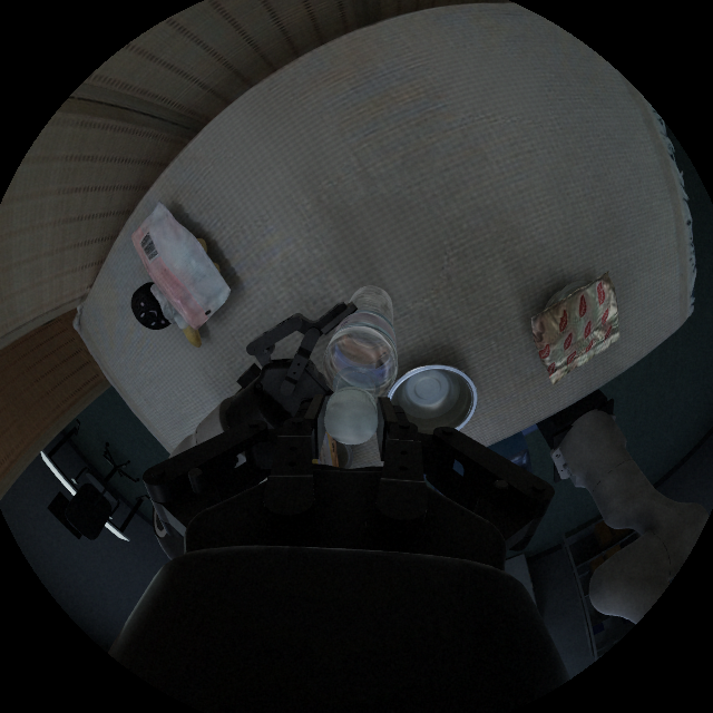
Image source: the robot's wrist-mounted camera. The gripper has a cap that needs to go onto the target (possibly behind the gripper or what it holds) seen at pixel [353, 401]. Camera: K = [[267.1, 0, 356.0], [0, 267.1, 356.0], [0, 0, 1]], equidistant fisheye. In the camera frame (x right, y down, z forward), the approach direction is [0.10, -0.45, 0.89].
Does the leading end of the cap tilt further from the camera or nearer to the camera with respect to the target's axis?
Further

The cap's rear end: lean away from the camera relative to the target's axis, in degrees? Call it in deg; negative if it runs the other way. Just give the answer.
-10.1
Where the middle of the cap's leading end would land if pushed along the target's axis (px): [352, 404]
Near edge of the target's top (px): [356, 385]
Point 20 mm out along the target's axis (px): [349, 423]
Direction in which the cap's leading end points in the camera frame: [0.02, -0.30, 0.95]
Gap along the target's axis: 5.2 mm
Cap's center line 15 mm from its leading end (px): [350, 422]

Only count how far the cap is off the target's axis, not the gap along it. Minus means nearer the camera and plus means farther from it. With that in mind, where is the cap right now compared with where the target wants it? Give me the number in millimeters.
+2.1 mm

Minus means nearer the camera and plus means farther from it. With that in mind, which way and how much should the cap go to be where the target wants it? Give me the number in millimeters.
-2.1 mm

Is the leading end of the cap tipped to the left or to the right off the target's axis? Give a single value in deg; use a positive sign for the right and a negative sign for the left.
-2.6
